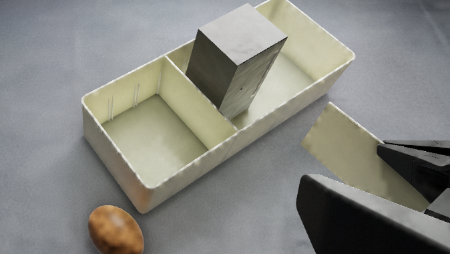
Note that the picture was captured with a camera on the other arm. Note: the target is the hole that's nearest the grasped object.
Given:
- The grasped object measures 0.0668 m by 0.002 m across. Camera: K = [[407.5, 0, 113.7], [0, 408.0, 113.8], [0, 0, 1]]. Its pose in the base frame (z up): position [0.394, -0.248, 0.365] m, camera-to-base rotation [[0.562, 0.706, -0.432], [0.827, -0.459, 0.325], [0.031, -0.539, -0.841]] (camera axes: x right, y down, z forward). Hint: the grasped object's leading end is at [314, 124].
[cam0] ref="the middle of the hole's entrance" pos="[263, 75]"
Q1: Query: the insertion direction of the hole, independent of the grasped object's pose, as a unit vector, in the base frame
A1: [-1.00, 0.00, 0.00]
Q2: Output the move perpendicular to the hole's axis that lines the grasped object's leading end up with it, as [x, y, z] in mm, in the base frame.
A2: [0.0, -4.1, 7.1]
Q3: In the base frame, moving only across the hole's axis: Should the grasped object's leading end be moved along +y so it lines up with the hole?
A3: No
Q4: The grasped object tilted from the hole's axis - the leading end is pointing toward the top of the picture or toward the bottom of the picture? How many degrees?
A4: Down, 3.5°
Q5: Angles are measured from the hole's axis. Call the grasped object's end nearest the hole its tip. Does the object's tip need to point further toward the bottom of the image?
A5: No
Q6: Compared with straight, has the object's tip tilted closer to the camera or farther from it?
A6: Farther from the camera.
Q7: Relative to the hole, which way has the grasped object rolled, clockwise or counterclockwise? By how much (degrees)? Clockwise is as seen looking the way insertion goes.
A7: Clockwise, 5.0°
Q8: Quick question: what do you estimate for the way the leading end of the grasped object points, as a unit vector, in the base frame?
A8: [-1.00, -0.01, -0.08]
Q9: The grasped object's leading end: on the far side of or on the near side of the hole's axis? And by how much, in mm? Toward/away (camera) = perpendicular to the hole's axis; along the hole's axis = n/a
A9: Hard to tell from this view: probably between 5.0 mm to the far side and 21.0 mm to the far side. A closer look or another angle would help.
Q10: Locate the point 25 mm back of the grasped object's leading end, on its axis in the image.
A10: [335, 141]
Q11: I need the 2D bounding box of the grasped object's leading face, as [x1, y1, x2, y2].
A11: [299, 101, 330, 144]
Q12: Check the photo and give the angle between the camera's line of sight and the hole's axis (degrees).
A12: 74.1°
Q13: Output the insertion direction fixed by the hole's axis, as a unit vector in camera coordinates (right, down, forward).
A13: [-0.56, -0.71, 0.43]
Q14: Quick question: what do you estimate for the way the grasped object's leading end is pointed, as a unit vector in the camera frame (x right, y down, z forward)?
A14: [-0.57, -0.65, 0.50]
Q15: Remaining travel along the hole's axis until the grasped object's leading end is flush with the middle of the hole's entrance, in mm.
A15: 68.4 mm
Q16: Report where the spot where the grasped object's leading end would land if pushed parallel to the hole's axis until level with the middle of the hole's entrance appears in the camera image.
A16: [264, 77]
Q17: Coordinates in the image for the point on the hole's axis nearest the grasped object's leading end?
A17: [314, 122]
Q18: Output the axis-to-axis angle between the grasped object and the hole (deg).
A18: 4.7°
